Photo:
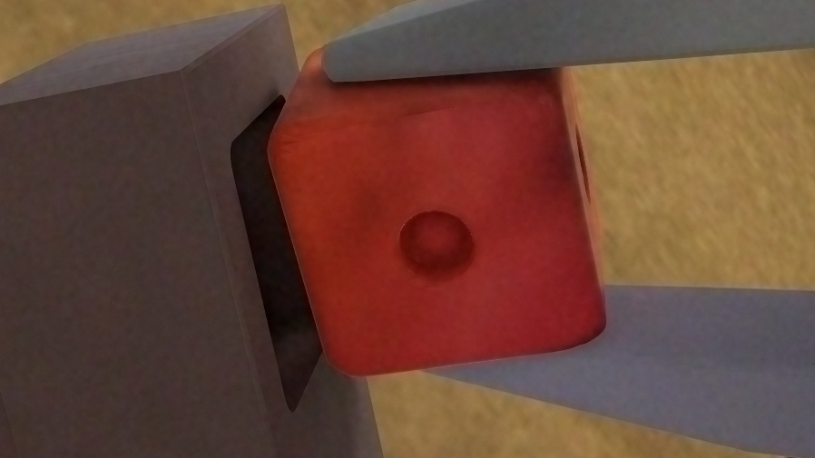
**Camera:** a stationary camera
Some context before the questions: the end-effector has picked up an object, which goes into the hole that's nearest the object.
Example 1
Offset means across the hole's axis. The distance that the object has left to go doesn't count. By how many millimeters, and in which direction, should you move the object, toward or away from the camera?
1 mm away from the camera

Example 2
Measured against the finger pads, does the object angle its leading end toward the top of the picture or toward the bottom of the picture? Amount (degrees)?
0.3° up

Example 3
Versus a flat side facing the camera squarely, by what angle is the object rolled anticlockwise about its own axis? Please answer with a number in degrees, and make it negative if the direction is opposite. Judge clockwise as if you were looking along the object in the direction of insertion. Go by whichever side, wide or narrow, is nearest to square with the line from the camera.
+23.3

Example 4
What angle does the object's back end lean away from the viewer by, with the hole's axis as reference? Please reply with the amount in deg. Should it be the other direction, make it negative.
-1.2

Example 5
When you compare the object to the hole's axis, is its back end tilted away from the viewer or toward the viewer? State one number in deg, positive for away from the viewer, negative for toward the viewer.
-1.2

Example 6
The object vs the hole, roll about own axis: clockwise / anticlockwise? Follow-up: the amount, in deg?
9.7° anticlockwise

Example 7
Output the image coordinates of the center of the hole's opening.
(287, 244)

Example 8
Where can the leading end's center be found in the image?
(315, 208)

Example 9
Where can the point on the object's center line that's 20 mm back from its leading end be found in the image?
(470, 182)

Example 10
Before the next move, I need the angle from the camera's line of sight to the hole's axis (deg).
75.9

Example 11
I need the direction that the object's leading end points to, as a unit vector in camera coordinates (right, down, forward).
[-0.94, 0.16, 0.29]

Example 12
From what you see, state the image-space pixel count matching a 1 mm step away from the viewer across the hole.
1.9

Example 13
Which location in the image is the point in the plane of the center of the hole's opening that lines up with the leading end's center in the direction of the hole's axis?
(279, 214)
